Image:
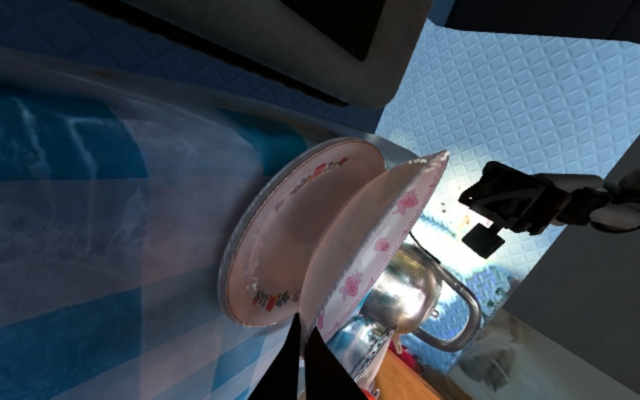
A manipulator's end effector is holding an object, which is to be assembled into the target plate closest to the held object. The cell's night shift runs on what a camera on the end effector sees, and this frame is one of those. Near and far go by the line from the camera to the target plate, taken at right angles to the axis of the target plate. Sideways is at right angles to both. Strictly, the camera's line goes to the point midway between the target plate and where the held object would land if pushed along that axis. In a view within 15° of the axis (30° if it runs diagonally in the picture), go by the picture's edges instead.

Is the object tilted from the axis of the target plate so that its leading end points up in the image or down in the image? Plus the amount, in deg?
Up, 1°

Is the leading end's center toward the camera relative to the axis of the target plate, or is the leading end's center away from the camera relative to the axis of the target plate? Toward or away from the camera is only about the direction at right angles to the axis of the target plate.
Away

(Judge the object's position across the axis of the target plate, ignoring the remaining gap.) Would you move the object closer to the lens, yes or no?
Yes

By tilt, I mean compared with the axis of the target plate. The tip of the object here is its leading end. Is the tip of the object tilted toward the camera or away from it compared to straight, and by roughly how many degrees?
Toward the camera, 7°

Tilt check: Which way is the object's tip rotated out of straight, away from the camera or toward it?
The tip is rotated 7° toward the camera.

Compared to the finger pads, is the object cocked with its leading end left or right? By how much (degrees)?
Left, 45°
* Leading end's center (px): [348, 232]
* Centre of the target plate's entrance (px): [323, 242]
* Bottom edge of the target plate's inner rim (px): [265, 323]
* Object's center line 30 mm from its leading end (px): [378, 253]
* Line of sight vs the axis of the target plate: 64°
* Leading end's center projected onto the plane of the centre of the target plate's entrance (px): [339, 225]
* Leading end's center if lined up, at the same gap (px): [332, 249]
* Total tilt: 7°
